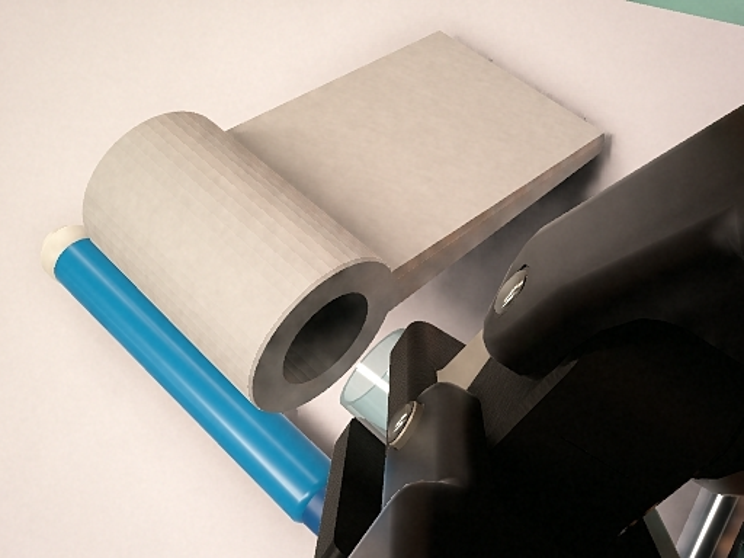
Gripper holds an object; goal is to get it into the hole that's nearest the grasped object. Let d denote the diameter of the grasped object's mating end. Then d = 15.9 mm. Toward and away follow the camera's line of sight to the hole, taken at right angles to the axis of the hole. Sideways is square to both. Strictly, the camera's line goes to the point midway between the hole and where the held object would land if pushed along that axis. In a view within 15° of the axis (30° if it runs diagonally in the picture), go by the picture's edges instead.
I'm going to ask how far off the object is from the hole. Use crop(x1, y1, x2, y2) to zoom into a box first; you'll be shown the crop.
crop(250, 270, 450, 470)
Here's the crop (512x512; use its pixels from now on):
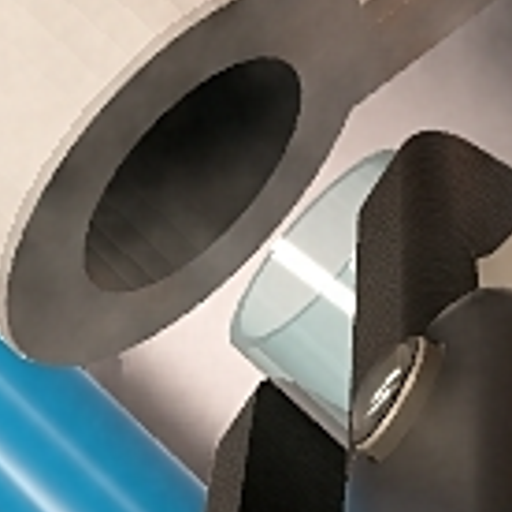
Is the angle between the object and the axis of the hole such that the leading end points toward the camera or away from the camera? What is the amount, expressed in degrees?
5.8° toward
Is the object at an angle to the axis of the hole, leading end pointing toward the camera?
yes
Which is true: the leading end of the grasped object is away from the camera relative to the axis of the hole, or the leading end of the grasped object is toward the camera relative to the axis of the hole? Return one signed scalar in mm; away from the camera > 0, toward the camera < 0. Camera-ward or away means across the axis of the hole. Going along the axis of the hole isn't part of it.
11.0
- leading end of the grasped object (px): (318, 250)
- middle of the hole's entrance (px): (195, 176)
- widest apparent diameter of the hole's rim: 293 px
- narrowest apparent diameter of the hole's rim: 126 px
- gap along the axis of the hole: 4.2 mm
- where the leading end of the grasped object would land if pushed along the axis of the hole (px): (270, 207)
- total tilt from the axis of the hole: 5.9°
